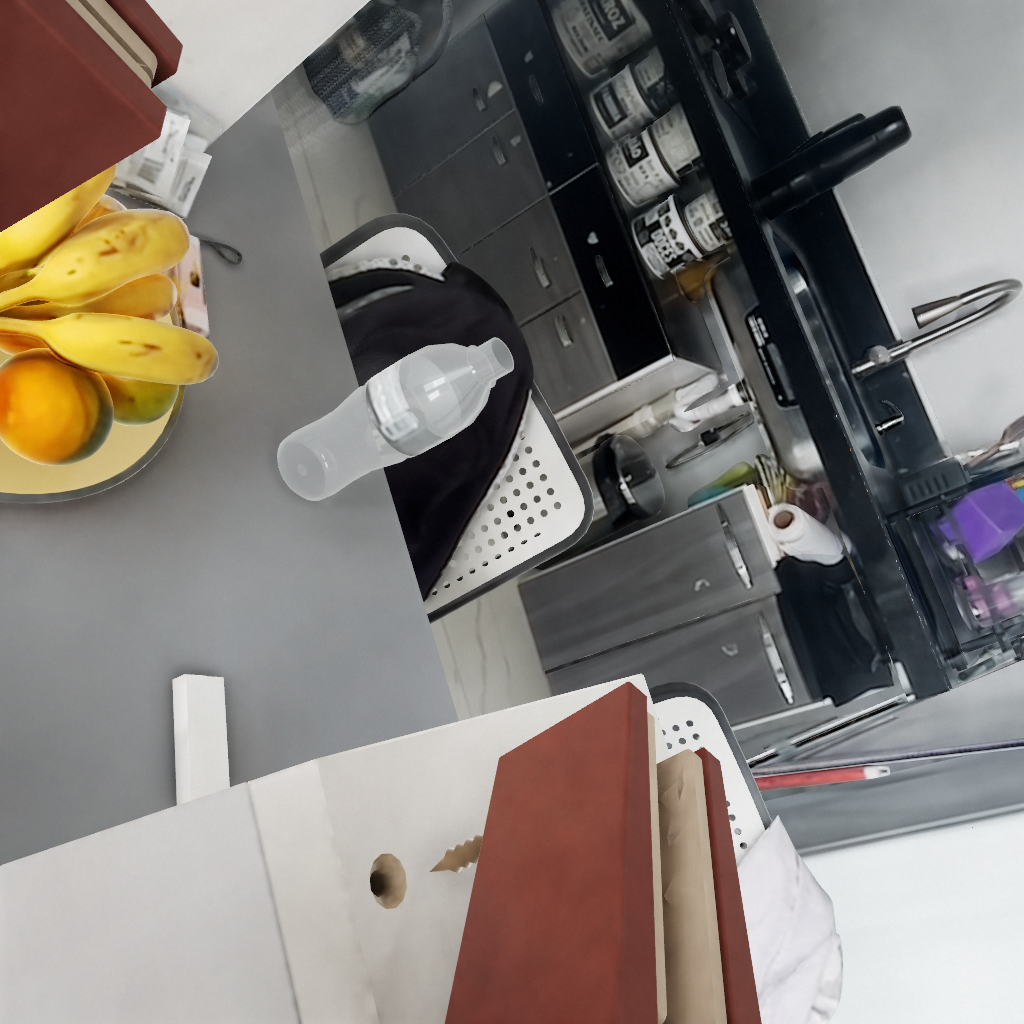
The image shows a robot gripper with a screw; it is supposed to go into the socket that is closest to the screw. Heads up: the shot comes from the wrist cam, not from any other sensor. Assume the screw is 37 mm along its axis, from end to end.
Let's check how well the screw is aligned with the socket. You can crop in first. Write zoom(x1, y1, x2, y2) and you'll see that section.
zoom(350, 830, 510, 990)
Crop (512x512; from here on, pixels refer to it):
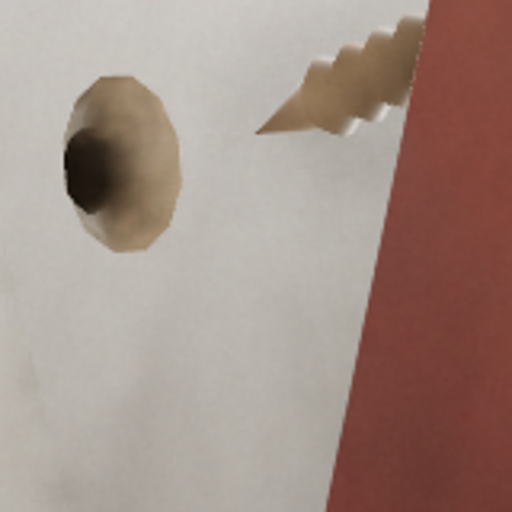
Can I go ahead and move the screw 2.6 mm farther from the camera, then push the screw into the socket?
No. That move goes the wrong way. Swing the screw's rear end 10° down in the image, pivoting on its leading end. Shift the screw 2.6 mm closer to the camera. Then slide it straight in.
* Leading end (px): (254, 134)
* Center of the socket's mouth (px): (123, 162)
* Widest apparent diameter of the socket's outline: 151 px
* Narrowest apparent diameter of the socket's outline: 99 px
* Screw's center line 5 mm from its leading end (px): (335, 94)
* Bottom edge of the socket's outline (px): (135, 239)
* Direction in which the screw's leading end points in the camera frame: [-0.76, 0.51, 0.40]
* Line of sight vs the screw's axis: 51°
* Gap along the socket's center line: 5.8 mm
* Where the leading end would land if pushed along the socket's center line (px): (162, 155)
